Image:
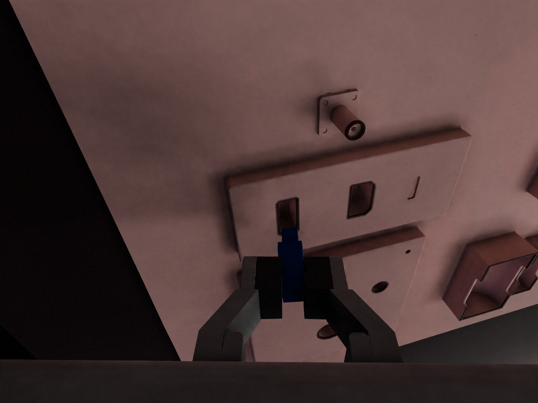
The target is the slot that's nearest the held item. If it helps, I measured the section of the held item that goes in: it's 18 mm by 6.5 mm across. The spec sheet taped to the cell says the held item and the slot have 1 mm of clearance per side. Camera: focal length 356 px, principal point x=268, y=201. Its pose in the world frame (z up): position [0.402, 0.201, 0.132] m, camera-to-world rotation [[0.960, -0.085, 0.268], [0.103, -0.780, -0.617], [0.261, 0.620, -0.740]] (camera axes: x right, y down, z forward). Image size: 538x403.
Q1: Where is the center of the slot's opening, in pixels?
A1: x=288, y=217
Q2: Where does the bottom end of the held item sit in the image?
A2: x=292, y=242
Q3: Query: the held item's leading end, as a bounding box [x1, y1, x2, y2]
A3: [281, 227, 301, 256]
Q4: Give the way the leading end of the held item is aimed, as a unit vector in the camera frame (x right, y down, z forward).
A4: [0.02, -0.66, 0.75]
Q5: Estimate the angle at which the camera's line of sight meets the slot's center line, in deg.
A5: 45.8
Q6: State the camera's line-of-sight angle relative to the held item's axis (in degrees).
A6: 47.7
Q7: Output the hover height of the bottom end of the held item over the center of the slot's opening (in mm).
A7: 18.6
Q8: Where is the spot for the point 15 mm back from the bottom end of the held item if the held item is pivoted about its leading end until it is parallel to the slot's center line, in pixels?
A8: x=304, y=269
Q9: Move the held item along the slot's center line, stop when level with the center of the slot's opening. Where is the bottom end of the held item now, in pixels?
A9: x=279, y=214
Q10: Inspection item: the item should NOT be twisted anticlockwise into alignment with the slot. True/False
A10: True
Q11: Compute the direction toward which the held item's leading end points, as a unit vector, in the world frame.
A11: [0.28, 0.05, -0.96]
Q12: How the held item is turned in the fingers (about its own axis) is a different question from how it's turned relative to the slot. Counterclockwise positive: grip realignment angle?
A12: -7.4°
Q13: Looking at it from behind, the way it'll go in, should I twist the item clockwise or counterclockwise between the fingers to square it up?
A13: clockwise
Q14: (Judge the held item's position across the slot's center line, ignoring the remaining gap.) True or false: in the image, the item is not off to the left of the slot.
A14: False
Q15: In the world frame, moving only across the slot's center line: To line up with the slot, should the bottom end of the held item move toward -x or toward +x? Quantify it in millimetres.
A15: 4.6 mm +x
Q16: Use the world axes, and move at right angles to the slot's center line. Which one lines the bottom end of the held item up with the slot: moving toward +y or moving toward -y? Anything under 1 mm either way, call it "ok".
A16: -y
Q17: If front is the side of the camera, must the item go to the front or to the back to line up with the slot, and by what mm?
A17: To the back, 4.2 mm.
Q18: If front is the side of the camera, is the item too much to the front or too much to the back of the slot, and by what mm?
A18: Too much to the front, 4.2 mm.
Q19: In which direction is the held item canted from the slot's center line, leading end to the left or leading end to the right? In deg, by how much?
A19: 15.9° right
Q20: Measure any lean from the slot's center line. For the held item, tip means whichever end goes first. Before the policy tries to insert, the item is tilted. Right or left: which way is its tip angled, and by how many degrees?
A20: Right, 15.9 degrees
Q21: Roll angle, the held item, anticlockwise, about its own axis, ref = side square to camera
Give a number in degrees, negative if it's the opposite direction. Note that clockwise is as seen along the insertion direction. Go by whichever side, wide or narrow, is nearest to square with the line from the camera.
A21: 5.6
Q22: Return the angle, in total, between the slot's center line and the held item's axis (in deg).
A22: 16.5
